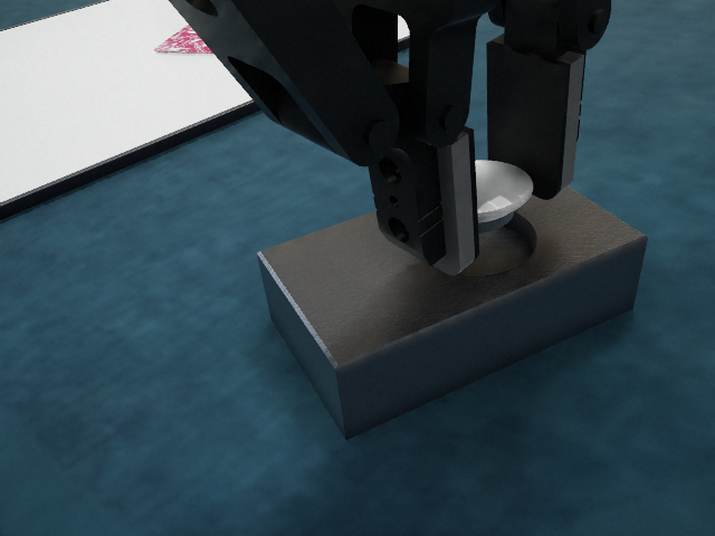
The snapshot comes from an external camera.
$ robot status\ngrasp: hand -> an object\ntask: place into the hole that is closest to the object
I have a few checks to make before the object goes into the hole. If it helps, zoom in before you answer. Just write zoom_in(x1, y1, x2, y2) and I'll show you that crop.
zoom_in(350, 110, 600, 360)
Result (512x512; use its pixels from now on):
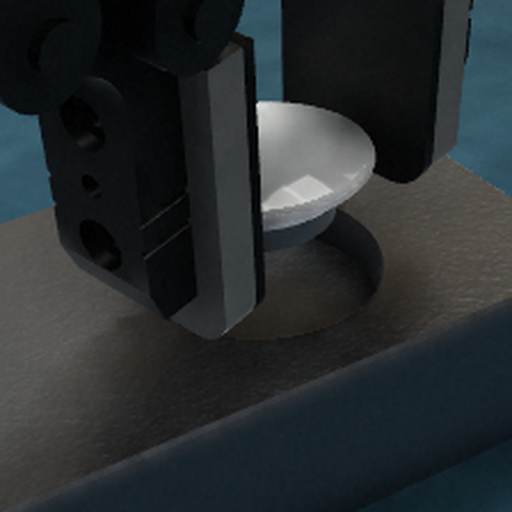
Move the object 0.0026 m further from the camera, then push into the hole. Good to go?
Not yet. Tilt the object's top 4° to the right and 3° nearer to the camera, pivoting on its bottom. Then make that move, and guide it straight in.
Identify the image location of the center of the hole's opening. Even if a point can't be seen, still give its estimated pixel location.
(252, 259)
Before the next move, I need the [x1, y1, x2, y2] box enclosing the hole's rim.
[124, 190, 382, 339]
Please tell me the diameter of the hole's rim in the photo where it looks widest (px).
258
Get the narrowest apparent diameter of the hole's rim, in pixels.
149
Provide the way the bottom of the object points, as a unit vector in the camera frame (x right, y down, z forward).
[0.15, 0.82, 0.56]
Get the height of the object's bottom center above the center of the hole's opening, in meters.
0.0091
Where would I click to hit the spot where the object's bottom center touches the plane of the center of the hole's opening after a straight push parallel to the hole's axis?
(255, 271)
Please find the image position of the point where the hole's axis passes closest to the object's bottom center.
(253, 200)
